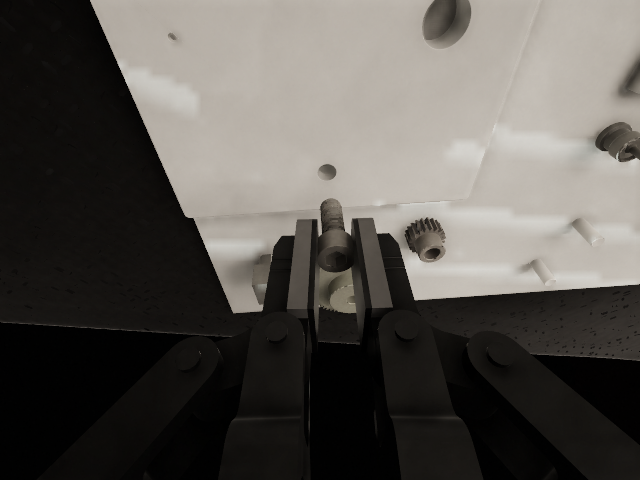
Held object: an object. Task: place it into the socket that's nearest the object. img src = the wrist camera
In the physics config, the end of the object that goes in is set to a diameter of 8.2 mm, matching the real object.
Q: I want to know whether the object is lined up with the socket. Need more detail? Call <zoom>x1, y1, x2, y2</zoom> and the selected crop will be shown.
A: <zoom>250, 70, 460, 280</zoom>
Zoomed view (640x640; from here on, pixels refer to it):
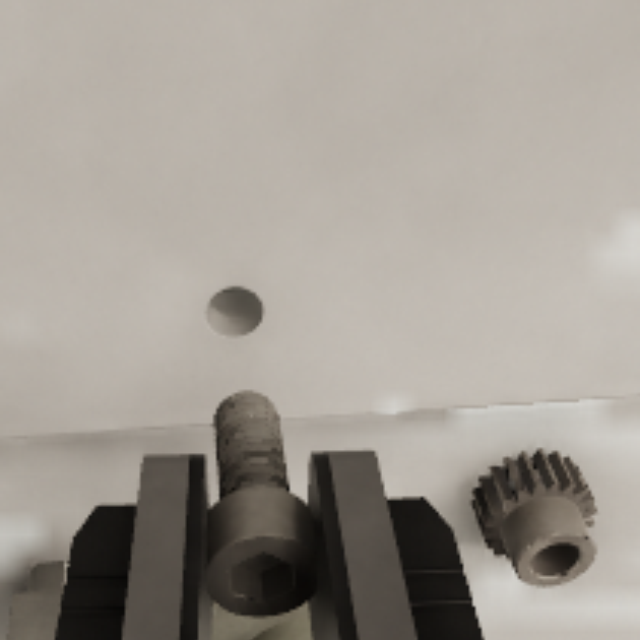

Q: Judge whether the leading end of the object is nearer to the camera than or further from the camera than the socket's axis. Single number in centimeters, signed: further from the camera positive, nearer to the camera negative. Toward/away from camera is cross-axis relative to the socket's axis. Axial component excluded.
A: -0.66

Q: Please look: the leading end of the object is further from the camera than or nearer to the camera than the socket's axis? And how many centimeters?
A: nearer, 0.66 cm
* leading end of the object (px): [246, 417]
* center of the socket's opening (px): [234, 313]
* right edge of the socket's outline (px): [262, 309]
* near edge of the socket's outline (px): [231, 288]
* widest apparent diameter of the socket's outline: 57 px
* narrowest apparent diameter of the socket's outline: 49 px
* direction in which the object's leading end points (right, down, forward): [-0.04, -0.69, 0.73]
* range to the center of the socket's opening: 15.5 cm
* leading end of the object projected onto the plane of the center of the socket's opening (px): [227, 276]
